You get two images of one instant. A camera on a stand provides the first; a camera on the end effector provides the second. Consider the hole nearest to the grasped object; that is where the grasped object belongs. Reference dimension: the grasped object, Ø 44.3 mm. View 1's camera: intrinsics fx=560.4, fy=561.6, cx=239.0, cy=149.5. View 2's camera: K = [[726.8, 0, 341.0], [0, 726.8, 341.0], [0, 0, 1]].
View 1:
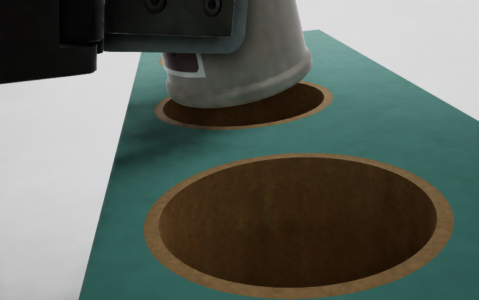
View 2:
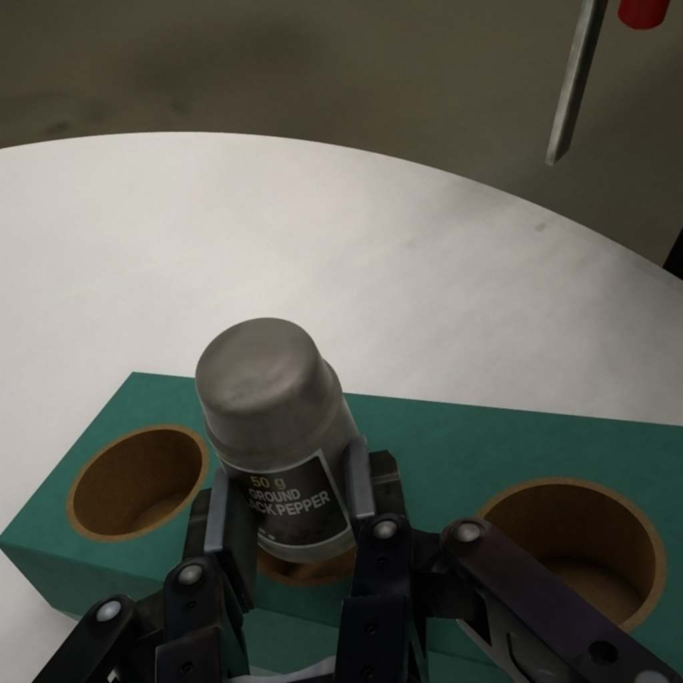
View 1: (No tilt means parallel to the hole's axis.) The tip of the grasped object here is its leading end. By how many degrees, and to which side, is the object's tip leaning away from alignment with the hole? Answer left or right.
7 degrees, right
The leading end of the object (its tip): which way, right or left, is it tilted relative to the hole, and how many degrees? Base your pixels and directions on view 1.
Right, 7°
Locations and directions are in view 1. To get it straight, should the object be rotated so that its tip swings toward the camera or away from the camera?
Toward the camera
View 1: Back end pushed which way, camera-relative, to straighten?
Away from the camera.
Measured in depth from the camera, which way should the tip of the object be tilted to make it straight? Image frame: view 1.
Toward the camera
